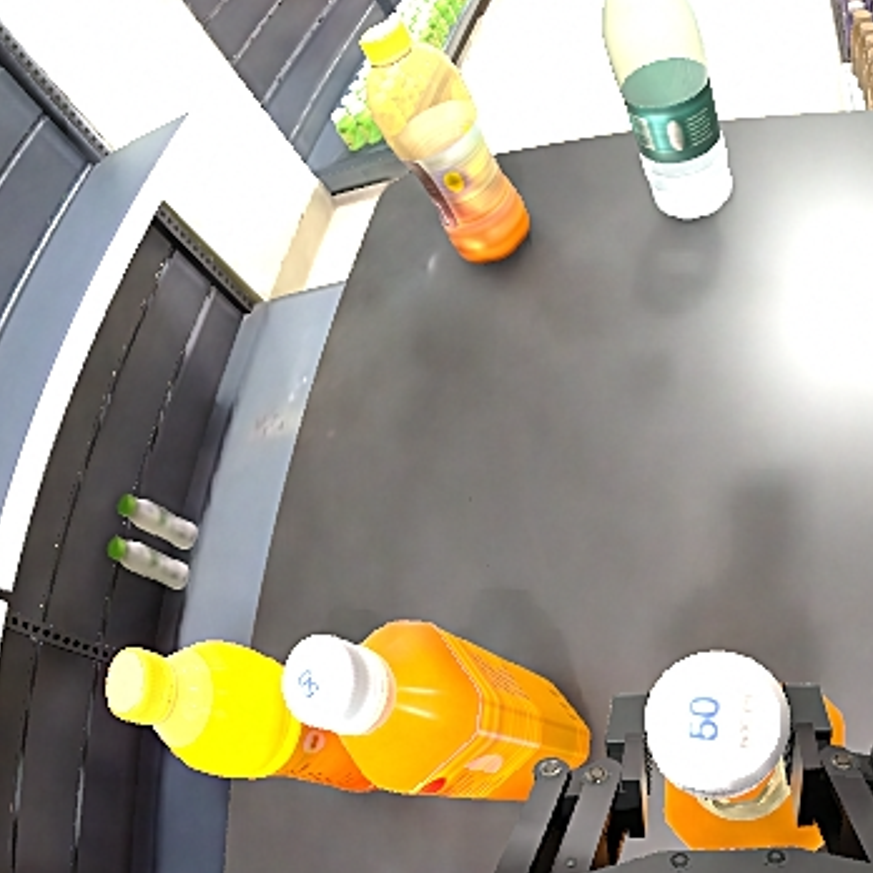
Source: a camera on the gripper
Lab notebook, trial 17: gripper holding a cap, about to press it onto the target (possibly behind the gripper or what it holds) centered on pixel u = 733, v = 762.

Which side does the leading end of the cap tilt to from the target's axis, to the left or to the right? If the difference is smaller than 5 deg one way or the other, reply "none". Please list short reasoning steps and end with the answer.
Leading end at [716, 733]
20 mm back along its center line: [717, 720]
If it were straight, that would be at [702, 726]
The difference has a component of 14.9 px to the right
At about 4.56 px/mm, that's 14.9 / 4.56 = 3.3 mm
Its back end leans asin(3.3 / 20) = 9° that way, so its leading end points to the left
Final answer: left
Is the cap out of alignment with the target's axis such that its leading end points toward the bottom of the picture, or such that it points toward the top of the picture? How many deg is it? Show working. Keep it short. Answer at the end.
Leading end at [716, 733]
20 mm back along its center line: [717, 720]
If it were straight, that would be at [702, 726]
The difference has a component of 5.8 px toward the top of the picture
At about 4.53 px/mm, that's 5.8 / 4.53 = 1.3 mm
Its back end leans asin(1.3 / 20) = 4° that way, so its leading end points toward the bottom of the picture
Final answer: 4 deg down
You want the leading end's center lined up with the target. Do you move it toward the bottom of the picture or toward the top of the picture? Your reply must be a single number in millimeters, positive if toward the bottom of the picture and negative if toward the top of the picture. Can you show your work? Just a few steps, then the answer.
Leading end at [716, 733], target at [733, 762]
Gap along the axis ≈ 25.3 mm
Pushed straight on, it lands at [730, 741]
Its miss has a component of 20.4 px toward the top of the picture
Scale that way ≈ 3.57 px/mm
Offset = 20.4 / 3.57 = 5.7 mm
Final answer: 5.7
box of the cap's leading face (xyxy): [649, 670, 782, 799]
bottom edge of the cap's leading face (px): [716, 799]
